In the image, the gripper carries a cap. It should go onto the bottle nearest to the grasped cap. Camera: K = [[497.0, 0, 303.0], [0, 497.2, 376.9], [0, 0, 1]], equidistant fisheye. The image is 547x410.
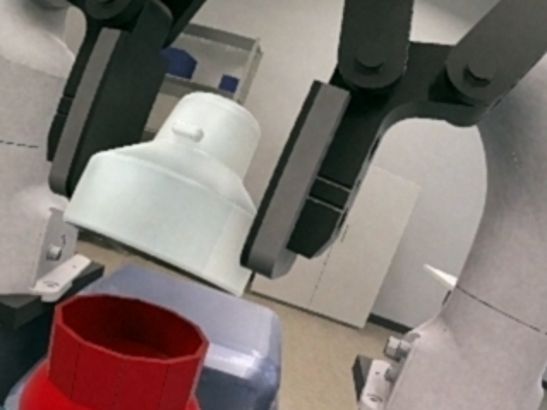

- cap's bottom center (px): (150, 258)
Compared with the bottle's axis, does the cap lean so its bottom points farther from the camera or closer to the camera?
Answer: closer
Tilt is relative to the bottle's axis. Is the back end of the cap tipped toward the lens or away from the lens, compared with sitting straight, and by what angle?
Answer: Away from the lens, 16°
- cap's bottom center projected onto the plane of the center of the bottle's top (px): (133, 324)
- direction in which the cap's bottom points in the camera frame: [-0.41, 0.91, 0.06]
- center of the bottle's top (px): (132, 324)
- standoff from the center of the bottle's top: 15.3 mm
